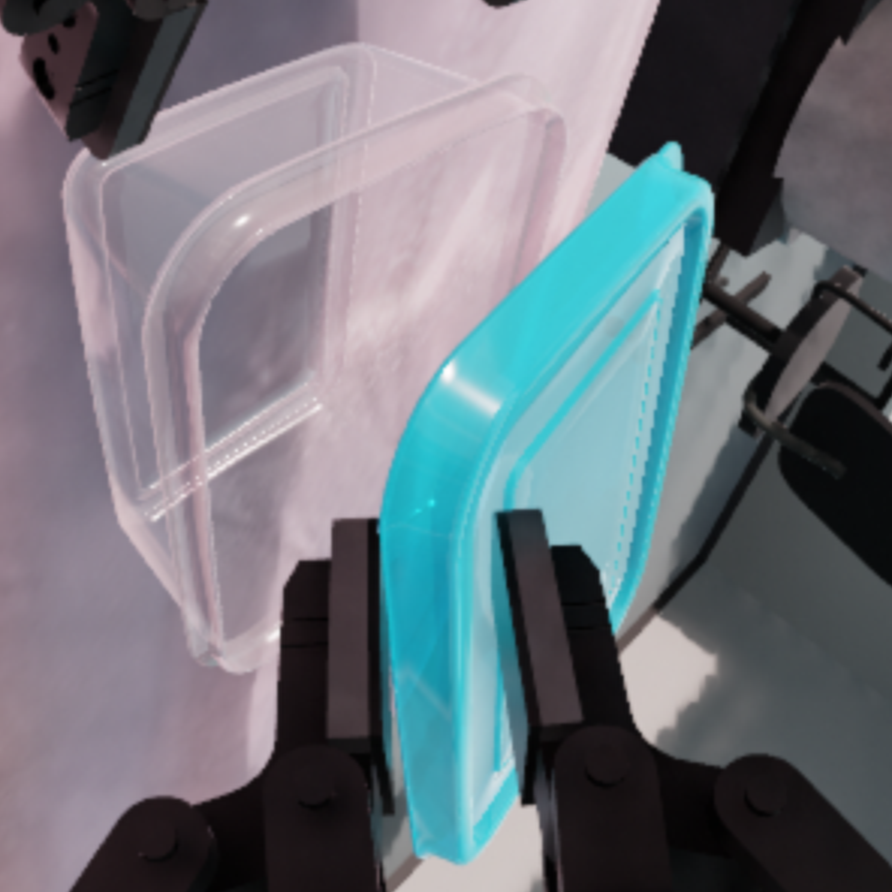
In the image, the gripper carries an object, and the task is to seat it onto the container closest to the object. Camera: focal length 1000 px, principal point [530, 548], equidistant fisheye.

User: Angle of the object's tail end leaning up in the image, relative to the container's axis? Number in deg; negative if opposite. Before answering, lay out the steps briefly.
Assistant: Leading end at [539, 537]
10 mm back along its center line: [582, 556]
If it were straight, that would be at [576, 566]
The difference has a component of 11.9 px up in the image
At about 4.84 px/mm, that's 11.9 / 4.84 = 2.5 mm
Its tail end leans asin(2.5 / 10) = 14° that way, so its leading end points down in the image
=> 14

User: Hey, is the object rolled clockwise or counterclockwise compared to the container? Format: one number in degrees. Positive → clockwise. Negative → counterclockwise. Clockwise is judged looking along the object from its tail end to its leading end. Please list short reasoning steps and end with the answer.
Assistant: Across its leading end, its midline runs from [398, 736] to [643, 392]
Matched to the container, that would run from [398, 734] to [642, 394]
So it's rolled about 1° counterclockwise
=> -1

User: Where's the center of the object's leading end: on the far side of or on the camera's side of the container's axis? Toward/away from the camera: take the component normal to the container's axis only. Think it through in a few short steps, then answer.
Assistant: Leading end at [539, 537], container at [382, 416]
Gap along the axis ≈ 43.1 mm
Pushed straight on, it lands at [391, 422]
Its miss has a component of 11.3 px away from the camera
Scale that way ≈ 1.95 px/mm
Offset = 11.3 / 1.95 = 5.8 mm
=> far side
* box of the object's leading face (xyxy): [366, 122, 685, 884]
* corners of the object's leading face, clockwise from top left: [366, 438], [685, 122], [611, 578], [417, 884]
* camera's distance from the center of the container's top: 21.8 cm
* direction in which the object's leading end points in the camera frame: [-0.88, -0.38, 0.27]
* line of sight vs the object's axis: 74 deg
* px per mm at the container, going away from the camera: 2.0
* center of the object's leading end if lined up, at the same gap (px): [533, 533]
